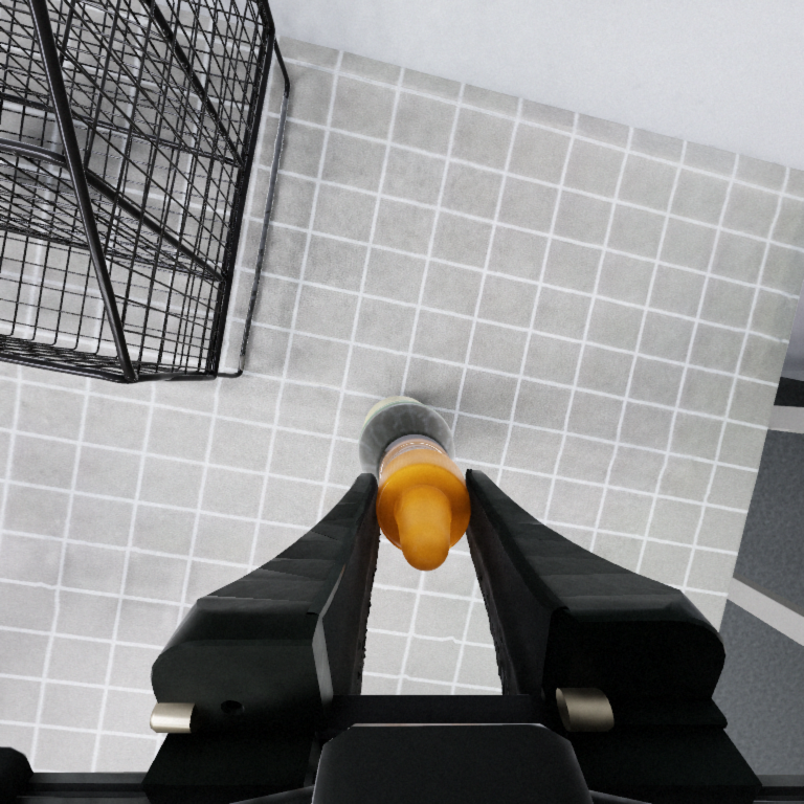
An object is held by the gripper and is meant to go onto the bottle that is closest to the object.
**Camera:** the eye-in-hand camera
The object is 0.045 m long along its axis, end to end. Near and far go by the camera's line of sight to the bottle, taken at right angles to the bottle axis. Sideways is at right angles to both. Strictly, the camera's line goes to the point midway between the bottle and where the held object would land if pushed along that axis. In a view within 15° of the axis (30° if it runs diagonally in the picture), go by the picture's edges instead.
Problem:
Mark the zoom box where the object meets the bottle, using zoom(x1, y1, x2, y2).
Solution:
zoom(320, 420, 510, 610)
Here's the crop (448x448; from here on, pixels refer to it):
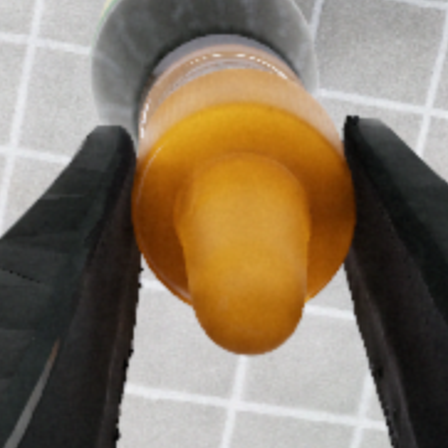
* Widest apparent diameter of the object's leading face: 207 px
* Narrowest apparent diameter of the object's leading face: 199 px
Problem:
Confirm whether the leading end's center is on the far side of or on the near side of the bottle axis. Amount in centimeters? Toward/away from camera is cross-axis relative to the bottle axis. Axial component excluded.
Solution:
0.0 cm
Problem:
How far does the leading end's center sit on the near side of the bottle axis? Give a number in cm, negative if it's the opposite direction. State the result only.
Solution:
0.0
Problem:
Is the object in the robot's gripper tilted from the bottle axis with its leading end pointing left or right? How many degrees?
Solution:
6° right
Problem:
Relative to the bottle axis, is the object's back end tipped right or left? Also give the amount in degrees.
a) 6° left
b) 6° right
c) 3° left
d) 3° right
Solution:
a
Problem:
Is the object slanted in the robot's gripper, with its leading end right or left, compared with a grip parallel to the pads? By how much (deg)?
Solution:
0°
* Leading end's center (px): (240, 167)
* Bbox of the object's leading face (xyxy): [138, 66, 344, 267]
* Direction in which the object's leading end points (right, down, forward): [0.04, -0.07, 1.00]
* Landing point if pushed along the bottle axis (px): (227, 135)
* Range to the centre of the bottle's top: 14.3 cm
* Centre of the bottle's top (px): (230, 136)
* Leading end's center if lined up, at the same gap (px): (243, 169)
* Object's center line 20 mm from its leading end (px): (243, 220)
